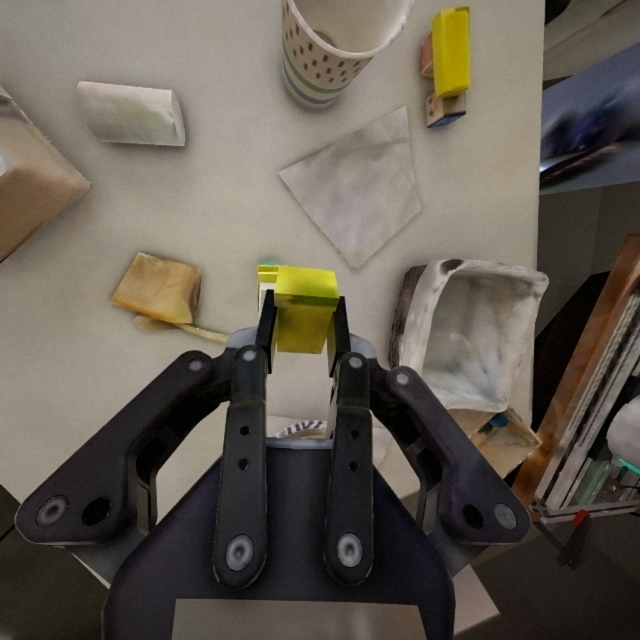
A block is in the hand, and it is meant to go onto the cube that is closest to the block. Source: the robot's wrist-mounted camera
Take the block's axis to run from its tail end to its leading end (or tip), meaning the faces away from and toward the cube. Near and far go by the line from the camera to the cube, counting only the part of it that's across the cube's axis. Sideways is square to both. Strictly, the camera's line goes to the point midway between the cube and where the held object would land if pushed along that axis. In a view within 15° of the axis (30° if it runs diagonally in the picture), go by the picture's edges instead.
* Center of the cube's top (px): [282, 312]
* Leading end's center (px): [302, 314]
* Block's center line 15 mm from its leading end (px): [302, 330]
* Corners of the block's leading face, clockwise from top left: [279, 265], [334, 270], [321, 353], [277, 351]
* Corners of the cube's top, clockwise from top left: [259, 289], [305, 291], [302, 333], [258, 333]
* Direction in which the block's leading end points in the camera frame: [-0.04, -0.58, 0.82]
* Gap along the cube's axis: 16.8 mm
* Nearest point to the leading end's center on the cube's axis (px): [284, 320]
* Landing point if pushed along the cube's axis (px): [298, 307]
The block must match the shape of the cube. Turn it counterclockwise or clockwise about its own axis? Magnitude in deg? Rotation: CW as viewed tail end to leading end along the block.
0.9° clockwise
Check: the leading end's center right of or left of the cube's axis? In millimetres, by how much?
11.0 mm right
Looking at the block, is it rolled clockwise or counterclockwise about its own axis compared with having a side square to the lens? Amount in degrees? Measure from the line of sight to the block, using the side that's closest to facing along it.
3.2° clockwise
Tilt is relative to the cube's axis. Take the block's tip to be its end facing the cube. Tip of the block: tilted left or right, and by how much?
Right by 16.2°
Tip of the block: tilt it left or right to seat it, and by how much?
Left by 16.2°
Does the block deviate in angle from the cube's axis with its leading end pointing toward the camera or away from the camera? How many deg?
12.6° toward
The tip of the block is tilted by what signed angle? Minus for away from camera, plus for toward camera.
+12.6°
